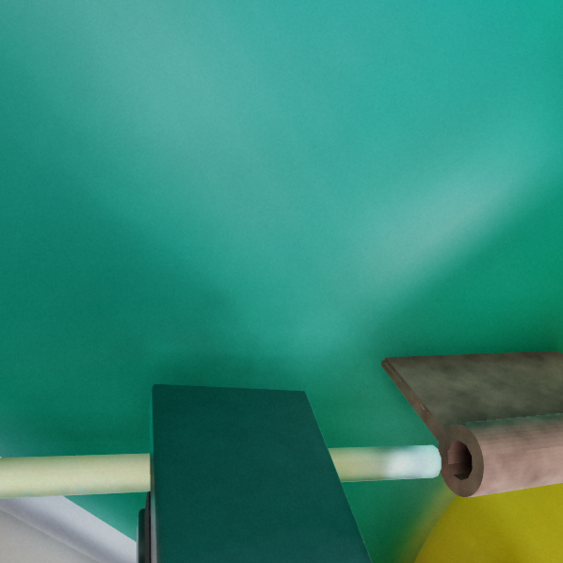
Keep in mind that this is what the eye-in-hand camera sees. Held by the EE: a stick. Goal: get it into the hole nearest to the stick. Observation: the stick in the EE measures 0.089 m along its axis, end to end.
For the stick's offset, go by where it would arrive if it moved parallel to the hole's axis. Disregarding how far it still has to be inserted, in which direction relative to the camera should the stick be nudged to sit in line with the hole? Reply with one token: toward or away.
toward

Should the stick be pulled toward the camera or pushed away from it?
pulled

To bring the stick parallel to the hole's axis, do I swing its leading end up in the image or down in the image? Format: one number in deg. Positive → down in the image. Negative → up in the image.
-4

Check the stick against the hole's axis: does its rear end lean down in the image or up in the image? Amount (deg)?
4° up

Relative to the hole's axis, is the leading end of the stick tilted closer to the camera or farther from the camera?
closer

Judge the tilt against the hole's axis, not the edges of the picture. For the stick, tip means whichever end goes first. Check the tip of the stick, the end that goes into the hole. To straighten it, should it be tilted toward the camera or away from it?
Away from it

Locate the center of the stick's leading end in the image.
(433,461)

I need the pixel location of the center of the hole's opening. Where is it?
(459,460)

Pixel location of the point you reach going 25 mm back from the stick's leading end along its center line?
(289,466)

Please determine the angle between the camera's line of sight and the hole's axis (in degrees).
53

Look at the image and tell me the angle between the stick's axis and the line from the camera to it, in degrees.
60

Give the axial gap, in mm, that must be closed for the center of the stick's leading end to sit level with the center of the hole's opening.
2 mm

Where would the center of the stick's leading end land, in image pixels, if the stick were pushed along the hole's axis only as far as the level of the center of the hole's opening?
(440,460)

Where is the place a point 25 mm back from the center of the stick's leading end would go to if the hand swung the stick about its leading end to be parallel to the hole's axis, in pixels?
(296,478)
